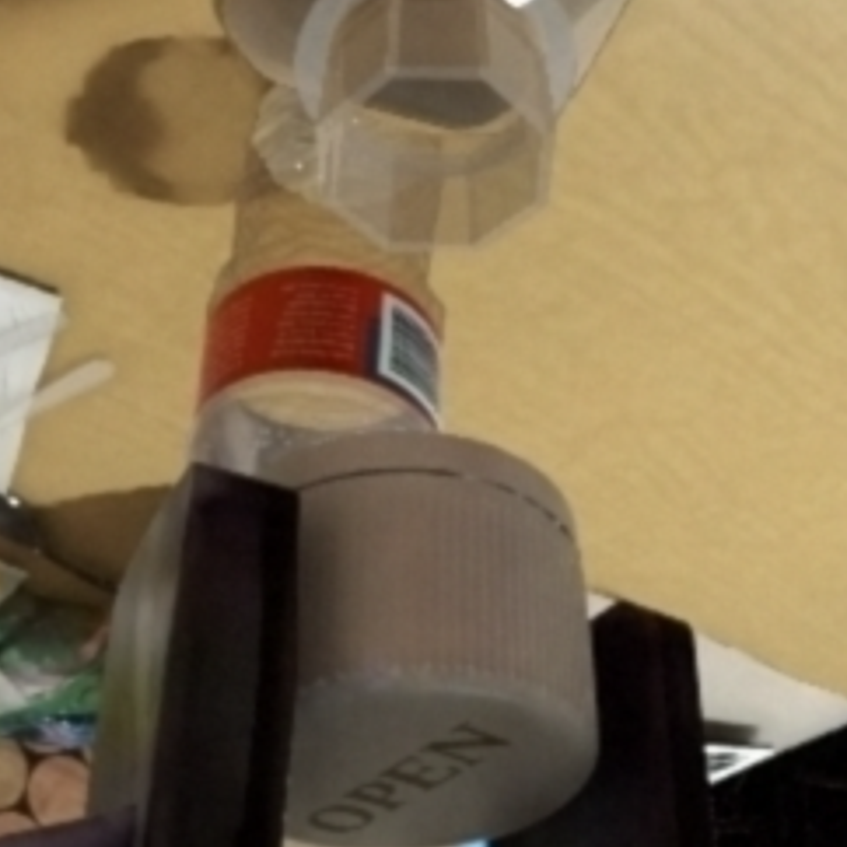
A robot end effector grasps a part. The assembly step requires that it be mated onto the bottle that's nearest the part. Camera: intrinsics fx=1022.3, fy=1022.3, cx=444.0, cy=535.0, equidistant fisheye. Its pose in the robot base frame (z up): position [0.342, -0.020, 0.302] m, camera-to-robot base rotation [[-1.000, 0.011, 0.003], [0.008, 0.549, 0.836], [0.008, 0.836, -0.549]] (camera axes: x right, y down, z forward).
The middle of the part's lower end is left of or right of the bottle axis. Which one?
left
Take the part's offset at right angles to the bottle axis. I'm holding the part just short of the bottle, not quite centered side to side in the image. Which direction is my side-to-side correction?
Rightward.
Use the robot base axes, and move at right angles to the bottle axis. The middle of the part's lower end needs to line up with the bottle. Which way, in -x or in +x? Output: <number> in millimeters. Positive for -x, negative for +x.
+3.8
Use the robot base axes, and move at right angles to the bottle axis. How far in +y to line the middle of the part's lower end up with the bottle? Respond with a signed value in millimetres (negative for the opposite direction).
-10.7
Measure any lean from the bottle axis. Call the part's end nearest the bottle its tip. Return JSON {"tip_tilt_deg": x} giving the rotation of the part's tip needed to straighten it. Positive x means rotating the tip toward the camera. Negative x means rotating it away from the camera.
{"tip_tilt_deg": 6}
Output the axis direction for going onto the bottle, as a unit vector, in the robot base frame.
[0.00, 0.00, -1.00]
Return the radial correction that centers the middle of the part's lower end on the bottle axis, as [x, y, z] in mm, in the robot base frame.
[-3.8, -10.7, 0.0]
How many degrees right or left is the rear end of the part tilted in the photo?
3° right.
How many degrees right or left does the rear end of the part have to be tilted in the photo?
3° left.
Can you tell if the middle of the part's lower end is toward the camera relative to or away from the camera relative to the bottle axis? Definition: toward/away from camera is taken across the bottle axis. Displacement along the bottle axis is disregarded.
away
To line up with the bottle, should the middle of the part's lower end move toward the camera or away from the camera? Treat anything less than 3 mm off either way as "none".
toward
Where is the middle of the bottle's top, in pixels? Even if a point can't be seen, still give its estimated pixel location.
(436, 166)
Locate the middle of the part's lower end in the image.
(394, 557)
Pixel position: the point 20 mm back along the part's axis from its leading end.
(402, 770)
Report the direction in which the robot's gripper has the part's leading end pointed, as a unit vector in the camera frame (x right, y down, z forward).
[-0.06, -0.78, 0.63]
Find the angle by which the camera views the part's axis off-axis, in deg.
52 degrees
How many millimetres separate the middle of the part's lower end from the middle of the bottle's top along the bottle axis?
40.4 mm
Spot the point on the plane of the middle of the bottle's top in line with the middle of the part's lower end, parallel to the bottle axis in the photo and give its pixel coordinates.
(403, 244)
